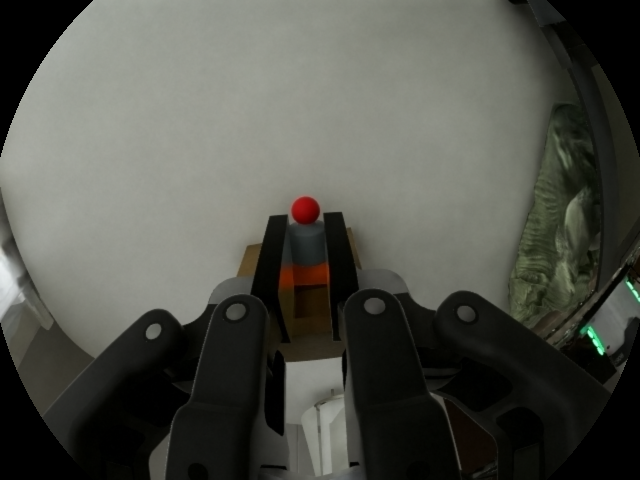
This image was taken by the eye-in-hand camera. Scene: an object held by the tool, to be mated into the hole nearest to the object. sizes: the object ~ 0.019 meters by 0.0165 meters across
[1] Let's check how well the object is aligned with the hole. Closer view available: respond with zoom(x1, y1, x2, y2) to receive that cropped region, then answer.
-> zoom(210, 160, 400, 350)
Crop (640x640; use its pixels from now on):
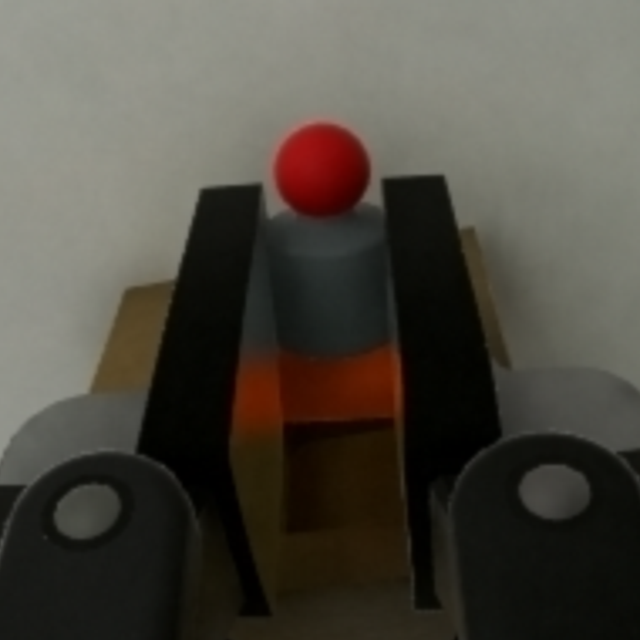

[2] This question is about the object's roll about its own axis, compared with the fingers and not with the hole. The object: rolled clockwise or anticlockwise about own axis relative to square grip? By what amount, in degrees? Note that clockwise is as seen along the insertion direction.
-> 1° clockwise

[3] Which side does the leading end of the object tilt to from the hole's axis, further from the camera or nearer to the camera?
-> nearer

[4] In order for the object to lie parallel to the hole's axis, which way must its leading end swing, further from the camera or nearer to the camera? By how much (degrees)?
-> 5° further

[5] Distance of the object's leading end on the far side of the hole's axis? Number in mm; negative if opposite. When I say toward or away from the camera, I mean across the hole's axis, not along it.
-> 5

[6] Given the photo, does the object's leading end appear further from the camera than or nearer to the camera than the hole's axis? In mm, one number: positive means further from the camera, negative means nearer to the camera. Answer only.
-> 5

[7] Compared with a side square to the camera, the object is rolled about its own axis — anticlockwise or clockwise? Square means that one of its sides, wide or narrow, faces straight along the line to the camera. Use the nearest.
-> clockwise

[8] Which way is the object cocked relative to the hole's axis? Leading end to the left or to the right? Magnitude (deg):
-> 8° left

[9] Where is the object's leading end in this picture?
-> (340, 379)

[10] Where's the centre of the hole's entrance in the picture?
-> (353, 440)

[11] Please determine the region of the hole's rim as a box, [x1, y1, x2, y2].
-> [253, 355, 460, 538]

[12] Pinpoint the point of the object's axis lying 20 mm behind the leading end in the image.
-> (325, 224)

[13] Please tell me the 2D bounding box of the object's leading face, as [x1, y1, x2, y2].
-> [269, 333, 411, 432]

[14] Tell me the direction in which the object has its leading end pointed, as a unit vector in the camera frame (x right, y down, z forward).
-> [0.06, 0.88, 0.47]

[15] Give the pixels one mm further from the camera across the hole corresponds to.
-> 6.1

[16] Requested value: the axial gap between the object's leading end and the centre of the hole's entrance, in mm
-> 5

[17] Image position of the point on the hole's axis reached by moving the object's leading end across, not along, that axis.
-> (343, 409)

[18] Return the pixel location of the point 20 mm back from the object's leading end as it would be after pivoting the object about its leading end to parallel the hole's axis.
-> (300, 237)

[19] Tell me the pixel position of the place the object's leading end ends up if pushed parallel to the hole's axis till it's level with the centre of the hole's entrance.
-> (349, 410)

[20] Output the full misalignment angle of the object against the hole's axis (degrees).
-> 10
